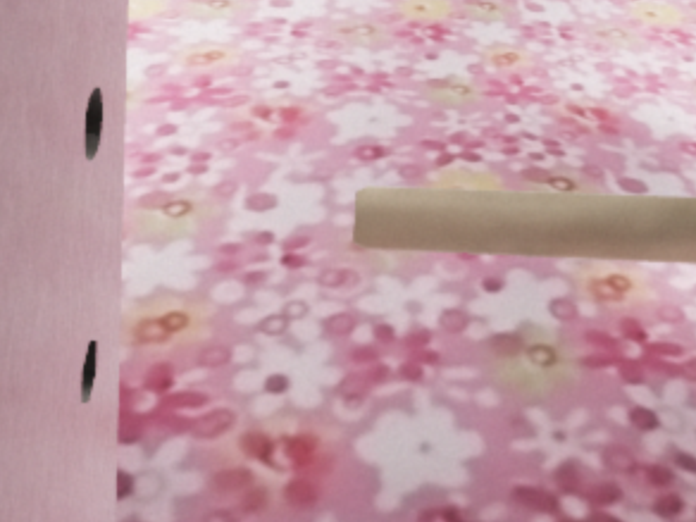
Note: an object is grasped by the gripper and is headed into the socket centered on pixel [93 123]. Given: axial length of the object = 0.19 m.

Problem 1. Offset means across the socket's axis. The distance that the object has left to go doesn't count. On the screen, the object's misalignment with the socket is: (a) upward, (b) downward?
(b) downward

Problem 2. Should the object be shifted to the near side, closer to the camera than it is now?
No

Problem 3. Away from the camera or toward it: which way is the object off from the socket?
toward
